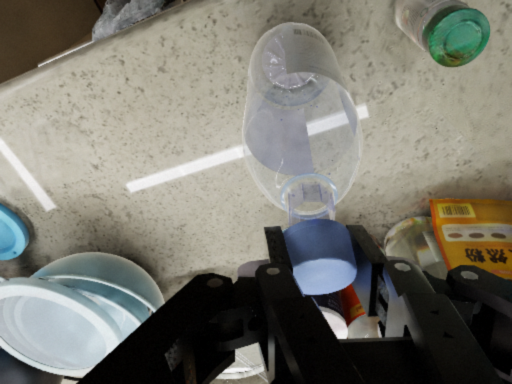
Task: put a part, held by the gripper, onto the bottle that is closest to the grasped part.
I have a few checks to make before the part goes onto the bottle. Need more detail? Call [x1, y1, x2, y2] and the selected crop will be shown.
[200, 150, 370, 320]
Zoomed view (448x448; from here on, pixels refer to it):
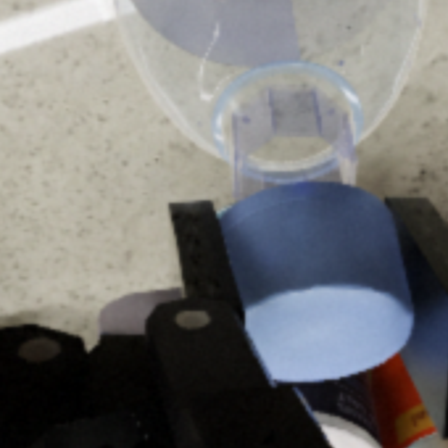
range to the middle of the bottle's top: 19.7 cm
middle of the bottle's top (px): [294, 179]
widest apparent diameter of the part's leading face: 186 px
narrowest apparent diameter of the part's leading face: 104 px
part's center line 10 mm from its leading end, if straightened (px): [307, 281]
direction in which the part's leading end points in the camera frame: [-0.03, -0.74, 0.67]
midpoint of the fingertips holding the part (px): [295, 252]
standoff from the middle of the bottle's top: 26.8 mm

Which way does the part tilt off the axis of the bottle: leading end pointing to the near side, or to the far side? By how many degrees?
near side, 13°

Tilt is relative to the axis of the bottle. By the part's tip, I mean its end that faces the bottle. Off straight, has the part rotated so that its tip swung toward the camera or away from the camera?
Toward the camera

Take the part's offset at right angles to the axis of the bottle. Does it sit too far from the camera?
No.

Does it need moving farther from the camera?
Yes.
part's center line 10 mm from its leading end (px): [309, 289]
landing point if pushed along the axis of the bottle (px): [288, 137]
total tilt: 13°
